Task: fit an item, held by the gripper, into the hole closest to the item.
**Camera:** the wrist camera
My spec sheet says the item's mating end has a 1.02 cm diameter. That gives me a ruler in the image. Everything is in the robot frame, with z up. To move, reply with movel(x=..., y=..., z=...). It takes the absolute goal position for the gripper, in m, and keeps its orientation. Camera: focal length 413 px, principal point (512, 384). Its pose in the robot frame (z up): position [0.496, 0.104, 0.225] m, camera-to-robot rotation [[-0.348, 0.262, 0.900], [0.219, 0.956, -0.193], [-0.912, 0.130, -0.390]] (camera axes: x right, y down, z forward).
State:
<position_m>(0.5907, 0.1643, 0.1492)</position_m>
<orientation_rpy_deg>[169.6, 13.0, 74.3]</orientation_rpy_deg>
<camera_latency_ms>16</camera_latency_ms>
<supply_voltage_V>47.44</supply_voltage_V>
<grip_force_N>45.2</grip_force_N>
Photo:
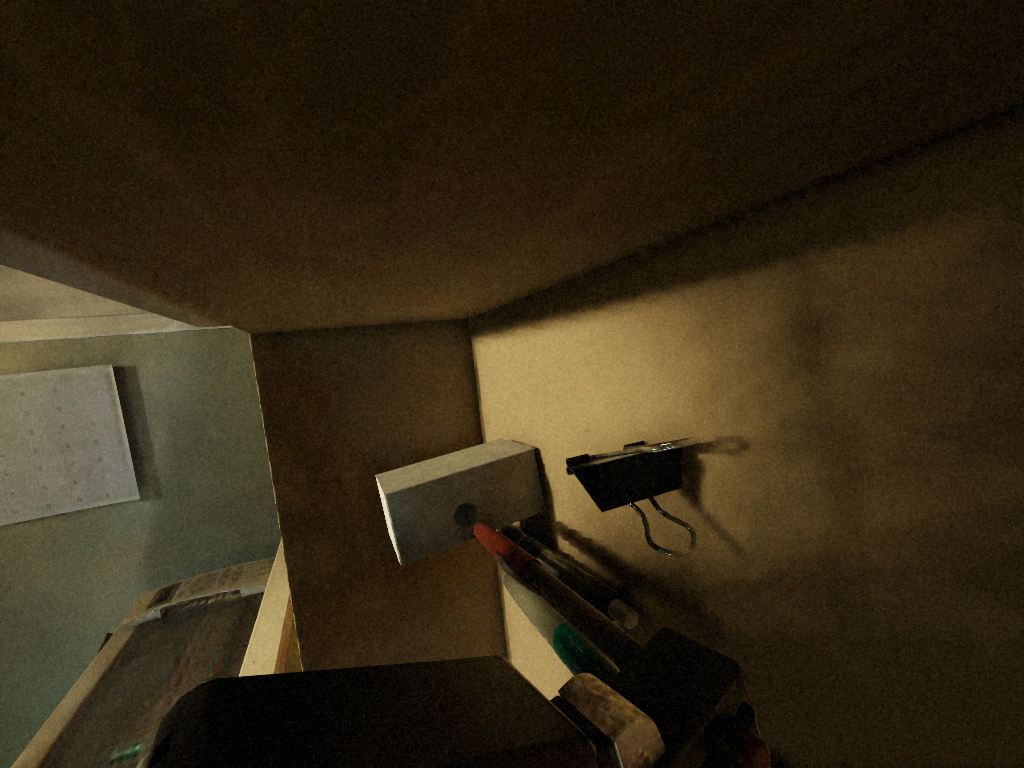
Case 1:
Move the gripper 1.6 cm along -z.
movel(x=0.5907, y=0.1643, z=0.1332)
